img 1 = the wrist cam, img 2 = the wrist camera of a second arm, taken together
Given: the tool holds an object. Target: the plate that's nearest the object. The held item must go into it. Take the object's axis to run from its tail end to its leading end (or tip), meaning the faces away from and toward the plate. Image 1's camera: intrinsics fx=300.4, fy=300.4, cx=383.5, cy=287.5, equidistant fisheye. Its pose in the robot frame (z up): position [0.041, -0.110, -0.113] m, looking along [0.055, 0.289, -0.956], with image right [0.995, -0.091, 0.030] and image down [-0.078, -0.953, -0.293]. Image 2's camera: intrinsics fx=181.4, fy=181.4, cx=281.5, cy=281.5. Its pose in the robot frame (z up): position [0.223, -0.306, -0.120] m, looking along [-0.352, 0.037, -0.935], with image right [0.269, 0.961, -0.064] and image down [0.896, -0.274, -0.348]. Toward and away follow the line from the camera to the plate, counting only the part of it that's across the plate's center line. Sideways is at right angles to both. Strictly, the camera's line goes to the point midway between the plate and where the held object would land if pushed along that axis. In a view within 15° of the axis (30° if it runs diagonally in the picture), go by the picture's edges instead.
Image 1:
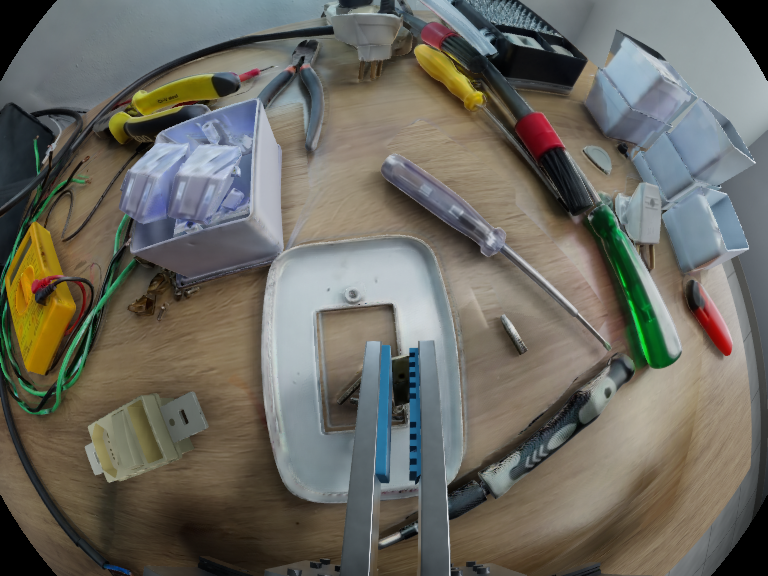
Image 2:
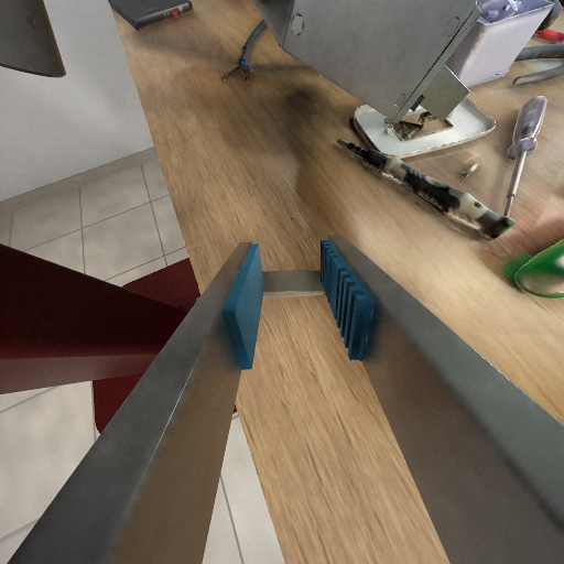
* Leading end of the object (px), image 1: (400, 378)
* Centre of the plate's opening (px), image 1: (359, 367)
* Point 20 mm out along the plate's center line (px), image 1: (357, 365)
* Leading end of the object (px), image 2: (430, 118)
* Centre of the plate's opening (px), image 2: (421, 117)
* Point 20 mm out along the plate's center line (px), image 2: (434, 93)
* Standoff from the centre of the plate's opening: 9 mm
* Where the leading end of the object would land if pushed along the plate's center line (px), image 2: (424, 129)
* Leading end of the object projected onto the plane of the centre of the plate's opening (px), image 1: (399, 378)
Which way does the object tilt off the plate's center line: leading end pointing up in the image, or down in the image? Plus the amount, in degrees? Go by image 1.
Up, 9°
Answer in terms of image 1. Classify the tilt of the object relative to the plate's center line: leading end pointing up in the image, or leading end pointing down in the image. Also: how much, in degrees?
Up, 9°
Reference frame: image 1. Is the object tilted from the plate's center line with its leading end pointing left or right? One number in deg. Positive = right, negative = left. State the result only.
1
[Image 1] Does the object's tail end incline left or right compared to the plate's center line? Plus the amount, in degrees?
Left, 1°
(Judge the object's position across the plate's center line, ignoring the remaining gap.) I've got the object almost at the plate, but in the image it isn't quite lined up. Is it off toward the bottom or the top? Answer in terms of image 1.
bottom
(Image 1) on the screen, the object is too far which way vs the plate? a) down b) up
a
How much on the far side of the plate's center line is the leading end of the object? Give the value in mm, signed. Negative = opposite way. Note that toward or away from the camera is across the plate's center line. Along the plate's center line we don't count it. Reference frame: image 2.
-17
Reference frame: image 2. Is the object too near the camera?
Yes
